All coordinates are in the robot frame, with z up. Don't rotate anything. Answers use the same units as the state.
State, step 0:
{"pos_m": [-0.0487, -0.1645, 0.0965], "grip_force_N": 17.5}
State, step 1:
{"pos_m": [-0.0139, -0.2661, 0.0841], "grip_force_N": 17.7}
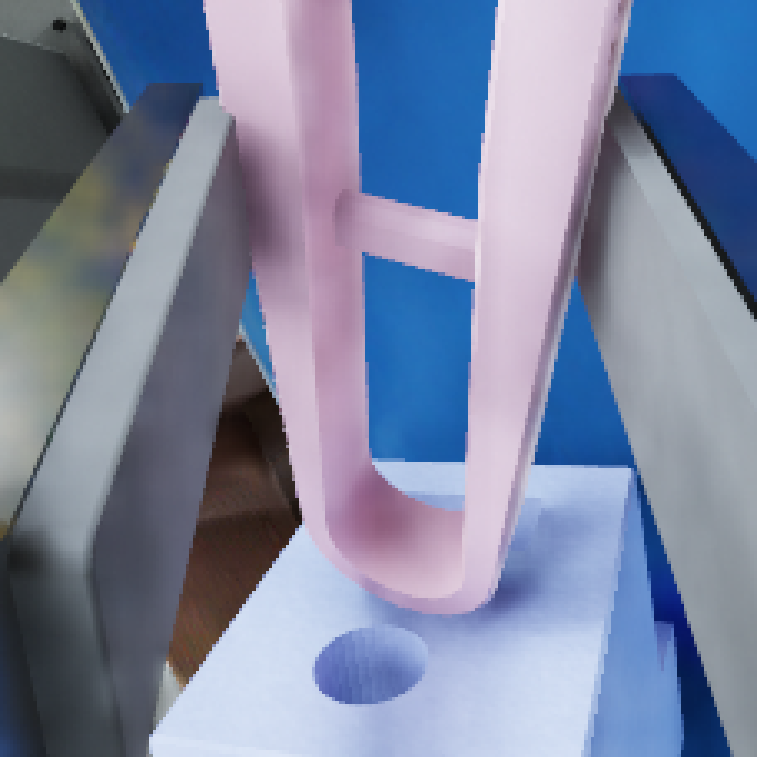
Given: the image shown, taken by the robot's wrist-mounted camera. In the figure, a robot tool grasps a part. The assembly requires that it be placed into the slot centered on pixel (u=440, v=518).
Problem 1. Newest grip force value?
17.7 N
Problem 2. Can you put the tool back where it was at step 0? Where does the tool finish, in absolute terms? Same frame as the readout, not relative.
[-0.0487, -0.1645, 0.0965]
